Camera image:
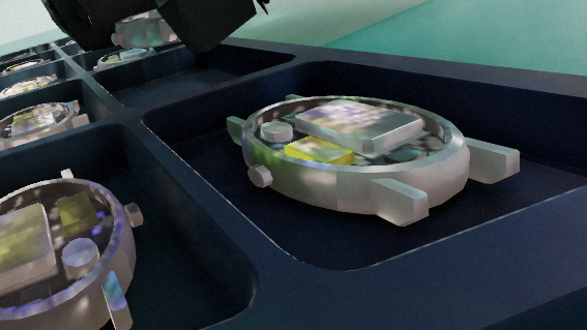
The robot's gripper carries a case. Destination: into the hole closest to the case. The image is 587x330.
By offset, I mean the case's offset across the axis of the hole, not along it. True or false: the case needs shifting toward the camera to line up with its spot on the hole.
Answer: False
